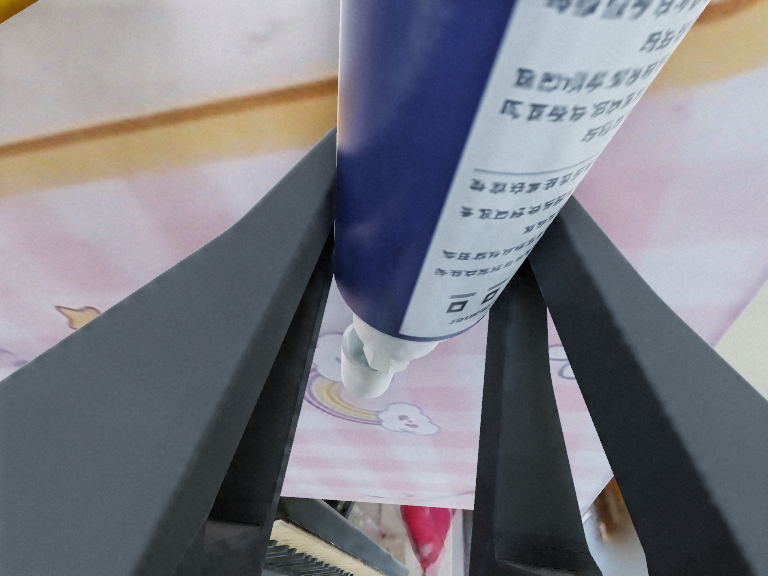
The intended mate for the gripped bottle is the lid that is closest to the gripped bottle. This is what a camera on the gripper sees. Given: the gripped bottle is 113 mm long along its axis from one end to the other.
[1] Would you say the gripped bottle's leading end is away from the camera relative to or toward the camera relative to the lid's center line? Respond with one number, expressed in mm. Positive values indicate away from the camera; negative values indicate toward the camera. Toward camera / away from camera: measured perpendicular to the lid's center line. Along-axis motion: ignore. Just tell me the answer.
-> -5.1

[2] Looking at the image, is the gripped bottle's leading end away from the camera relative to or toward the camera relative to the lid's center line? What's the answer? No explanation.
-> toward

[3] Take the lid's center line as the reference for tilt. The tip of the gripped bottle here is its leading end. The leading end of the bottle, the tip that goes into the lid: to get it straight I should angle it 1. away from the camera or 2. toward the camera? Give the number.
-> 2

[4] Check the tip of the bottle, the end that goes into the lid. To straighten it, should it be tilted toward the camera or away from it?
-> Toward the camera

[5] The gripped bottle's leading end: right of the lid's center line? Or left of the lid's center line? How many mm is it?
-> right, 4.9 mm
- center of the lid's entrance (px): (372, 343)
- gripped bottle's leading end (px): (388, 350)
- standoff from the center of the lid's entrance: 6.5 mm
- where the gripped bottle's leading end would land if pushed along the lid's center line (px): (385, 361)
